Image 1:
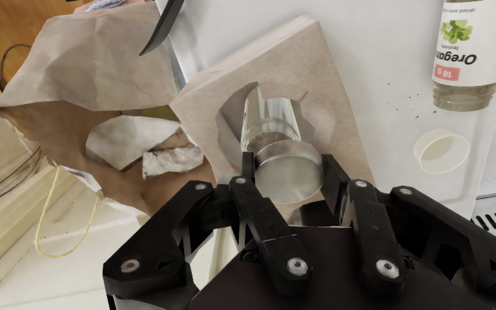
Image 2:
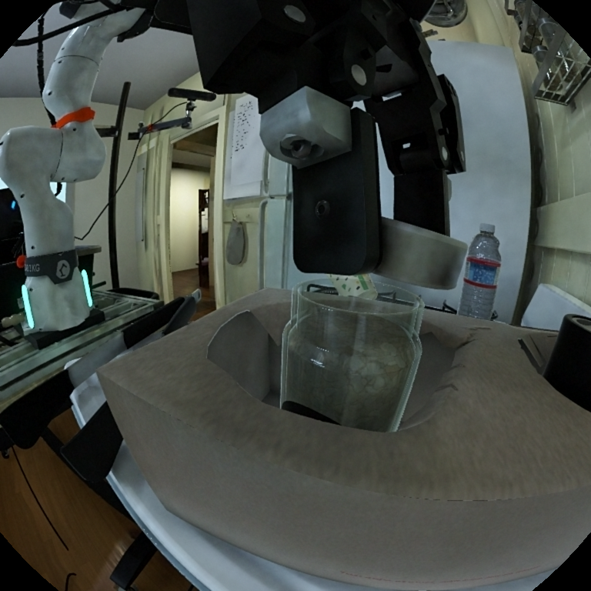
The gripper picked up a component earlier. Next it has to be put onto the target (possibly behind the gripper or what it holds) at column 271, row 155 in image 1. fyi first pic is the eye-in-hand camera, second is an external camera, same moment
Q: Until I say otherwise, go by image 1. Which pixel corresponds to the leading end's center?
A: (286,166)
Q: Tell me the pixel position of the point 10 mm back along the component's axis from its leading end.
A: (288,178)
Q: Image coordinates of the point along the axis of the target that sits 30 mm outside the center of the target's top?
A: (274,183)
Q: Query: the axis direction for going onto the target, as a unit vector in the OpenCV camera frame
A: [0.03, -0.53, 0.85]
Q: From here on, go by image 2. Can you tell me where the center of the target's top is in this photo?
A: (359,292)
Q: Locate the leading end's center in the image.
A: (386,261)
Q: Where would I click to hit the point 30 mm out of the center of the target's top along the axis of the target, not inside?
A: (368,187)
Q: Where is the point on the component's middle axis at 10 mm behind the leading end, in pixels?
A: (395,230)
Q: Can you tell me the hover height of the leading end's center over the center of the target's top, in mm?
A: 9
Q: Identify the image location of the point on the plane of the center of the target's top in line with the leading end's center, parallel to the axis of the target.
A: (383,290)
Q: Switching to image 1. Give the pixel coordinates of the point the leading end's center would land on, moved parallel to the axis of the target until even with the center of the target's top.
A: (284,159)
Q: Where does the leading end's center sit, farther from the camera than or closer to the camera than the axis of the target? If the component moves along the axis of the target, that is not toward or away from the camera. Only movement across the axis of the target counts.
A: Farther
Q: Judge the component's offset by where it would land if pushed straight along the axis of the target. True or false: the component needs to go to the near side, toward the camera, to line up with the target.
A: True
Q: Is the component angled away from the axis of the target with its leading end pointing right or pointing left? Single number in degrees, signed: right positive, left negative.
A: -1
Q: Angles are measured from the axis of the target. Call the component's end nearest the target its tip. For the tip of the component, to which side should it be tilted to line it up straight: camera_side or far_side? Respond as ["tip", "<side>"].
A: ["tip", "far_side"]
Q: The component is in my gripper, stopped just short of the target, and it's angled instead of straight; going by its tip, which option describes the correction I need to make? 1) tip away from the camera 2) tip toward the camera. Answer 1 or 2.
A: 1
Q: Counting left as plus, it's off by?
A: -8 mm
